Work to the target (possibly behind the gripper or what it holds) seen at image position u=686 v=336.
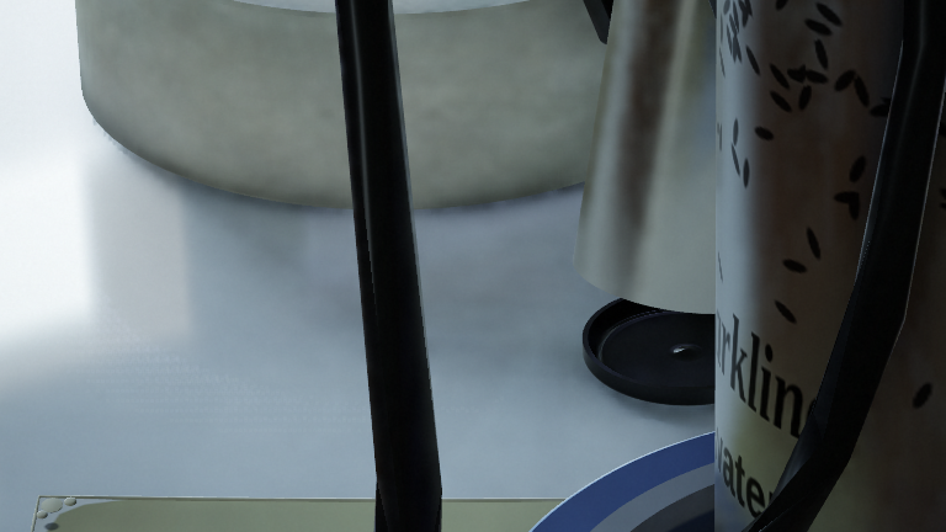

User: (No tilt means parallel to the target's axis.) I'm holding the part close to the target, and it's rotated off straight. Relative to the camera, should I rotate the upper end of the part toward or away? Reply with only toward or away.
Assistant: toward
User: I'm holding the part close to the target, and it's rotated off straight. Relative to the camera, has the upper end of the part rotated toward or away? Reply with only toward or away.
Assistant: away
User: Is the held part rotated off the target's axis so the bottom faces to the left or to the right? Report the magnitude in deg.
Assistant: 9.0° left
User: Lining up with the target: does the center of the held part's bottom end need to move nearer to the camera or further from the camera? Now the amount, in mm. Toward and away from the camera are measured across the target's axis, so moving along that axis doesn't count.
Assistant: 2 mm further
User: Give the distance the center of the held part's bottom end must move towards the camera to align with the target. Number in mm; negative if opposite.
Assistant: -2
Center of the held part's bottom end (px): (673, 274)
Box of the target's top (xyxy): [582, 286, 791, 389]
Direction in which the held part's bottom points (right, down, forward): [-0.14, 0.93, 0.34]
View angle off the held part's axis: 70.2°
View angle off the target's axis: 60.6°
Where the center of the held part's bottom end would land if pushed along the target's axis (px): (673, 343)
